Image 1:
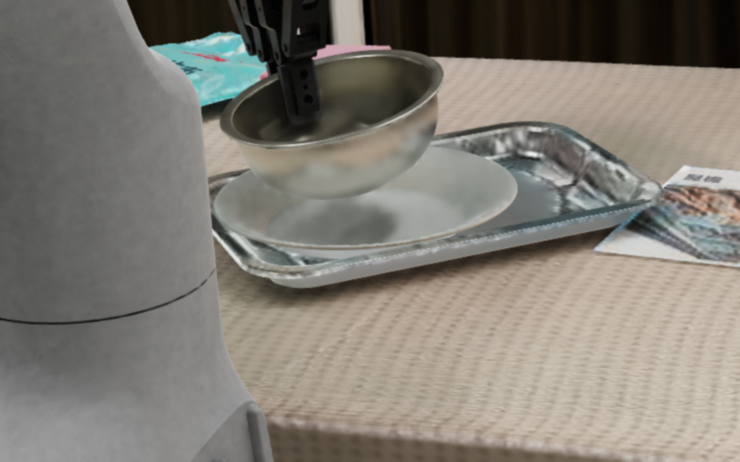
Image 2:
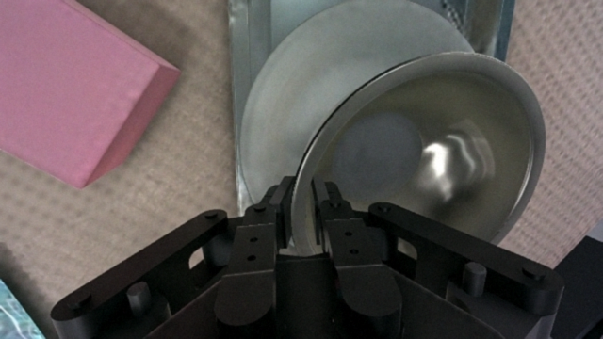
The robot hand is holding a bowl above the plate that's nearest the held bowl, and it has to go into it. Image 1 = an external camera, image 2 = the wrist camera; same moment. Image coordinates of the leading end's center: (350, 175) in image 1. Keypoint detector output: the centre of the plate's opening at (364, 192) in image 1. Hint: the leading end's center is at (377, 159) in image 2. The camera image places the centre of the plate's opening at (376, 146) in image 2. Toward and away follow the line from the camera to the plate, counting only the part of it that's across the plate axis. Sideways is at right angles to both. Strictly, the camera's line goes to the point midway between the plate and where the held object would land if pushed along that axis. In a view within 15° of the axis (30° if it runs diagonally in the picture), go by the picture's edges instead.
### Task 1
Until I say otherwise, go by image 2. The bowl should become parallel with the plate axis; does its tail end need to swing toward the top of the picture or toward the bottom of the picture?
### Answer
Up
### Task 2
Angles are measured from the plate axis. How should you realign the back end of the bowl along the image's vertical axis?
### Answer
Tilt it up
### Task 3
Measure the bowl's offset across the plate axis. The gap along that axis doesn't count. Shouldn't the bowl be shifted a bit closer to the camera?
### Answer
No
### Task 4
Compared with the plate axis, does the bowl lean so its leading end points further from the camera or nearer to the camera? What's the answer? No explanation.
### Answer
Nearer
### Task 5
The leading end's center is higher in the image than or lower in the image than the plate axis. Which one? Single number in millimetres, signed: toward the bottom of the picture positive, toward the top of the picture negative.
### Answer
7.4
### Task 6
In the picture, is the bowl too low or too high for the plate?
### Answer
It's too low in the picture.
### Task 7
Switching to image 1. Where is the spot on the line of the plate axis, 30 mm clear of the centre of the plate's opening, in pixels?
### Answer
(360, 145)
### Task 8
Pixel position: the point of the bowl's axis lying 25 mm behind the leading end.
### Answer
(341, 138)
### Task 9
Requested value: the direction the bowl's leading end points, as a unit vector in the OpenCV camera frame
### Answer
[0.22, 0.89, 0.41]
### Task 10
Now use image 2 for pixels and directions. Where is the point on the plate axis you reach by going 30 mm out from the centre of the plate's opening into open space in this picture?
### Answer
(399, 156)
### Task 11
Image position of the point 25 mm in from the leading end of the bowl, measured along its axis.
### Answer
(396, 175)
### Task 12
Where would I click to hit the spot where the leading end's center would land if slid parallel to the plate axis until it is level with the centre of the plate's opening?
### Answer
(370, 155)
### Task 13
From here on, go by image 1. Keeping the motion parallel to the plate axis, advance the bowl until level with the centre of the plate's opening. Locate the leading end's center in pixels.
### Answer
(352, 192)
